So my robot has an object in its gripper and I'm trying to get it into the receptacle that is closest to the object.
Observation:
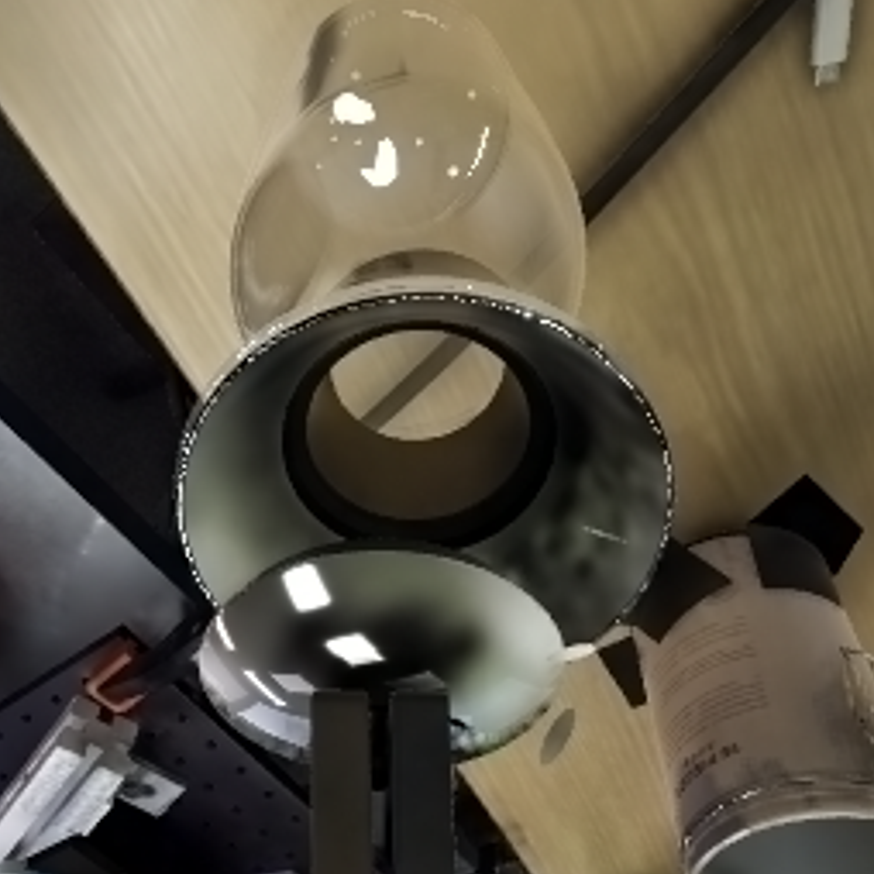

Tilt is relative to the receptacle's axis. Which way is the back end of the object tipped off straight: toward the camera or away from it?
The back end is tipped away from the camera.

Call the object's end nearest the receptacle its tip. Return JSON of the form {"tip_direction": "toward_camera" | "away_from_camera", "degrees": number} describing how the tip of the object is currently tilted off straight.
{"tip_direction": "toward_camera", "degrees": 9}

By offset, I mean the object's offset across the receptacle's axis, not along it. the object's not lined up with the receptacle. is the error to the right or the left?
to the left
